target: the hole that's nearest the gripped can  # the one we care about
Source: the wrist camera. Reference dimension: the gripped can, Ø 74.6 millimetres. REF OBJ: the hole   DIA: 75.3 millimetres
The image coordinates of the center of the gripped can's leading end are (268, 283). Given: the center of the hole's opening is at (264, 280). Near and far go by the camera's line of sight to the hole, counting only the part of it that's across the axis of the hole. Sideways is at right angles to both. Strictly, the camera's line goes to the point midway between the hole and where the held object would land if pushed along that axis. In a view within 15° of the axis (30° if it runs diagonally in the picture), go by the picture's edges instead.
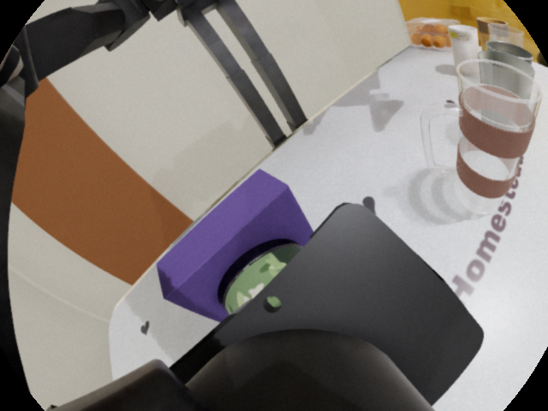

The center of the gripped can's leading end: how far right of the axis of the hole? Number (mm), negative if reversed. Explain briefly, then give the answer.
Leading end at (268, 283), hole at (264, 280)
Gap along the axis ≈ 4.2 mm
Pushed straight in, it lands at (265, 280)
Its miss has a component of 1.4 px right
Scale that way ≈ 1.33 px/mm
Offset = 1.4 / 1.33 = 1.1 mm
Answer: 1.1
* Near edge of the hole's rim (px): (242, 253)
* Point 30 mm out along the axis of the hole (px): (287, 308)
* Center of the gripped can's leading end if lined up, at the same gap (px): (267, 284)
